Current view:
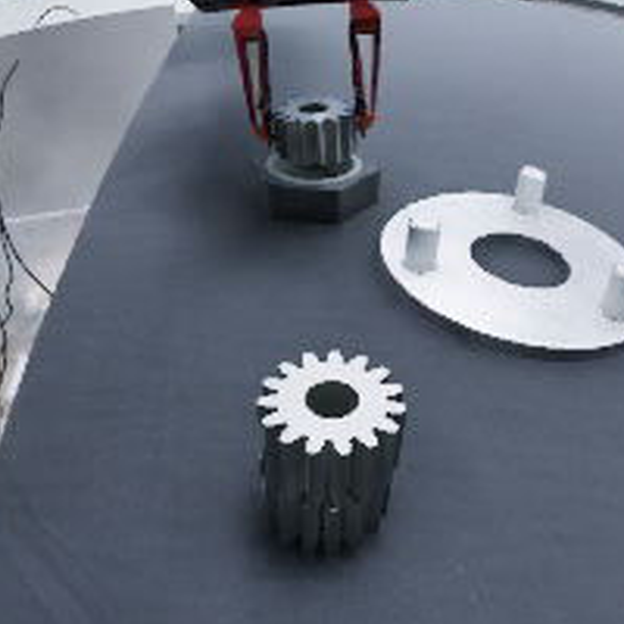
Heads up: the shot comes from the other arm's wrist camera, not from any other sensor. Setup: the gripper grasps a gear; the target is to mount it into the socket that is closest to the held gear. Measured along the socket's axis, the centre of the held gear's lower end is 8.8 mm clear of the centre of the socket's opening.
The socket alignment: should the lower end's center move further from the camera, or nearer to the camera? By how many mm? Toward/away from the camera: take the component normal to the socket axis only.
Hard to tell from this view: probably between 14.0 mm nearer and 4.0 mm further. A closer look or another angle would help.
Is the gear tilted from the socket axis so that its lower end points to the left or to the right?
Right
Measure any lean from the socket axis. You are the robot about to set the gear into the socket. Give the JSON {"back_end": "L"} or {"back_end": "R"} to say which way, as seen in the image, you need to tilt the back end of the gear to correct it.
{"back_end": "R"}
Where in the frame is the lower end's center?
[317, 150]
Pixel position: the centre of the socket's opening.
[313, 163]
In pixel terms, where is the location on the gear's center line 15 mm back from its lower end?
[315, 125]
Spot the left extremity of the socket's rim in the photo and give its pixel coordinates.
[272, 163]
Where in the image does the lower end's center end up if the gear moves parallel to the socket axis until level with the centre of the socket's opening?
[317, 164]
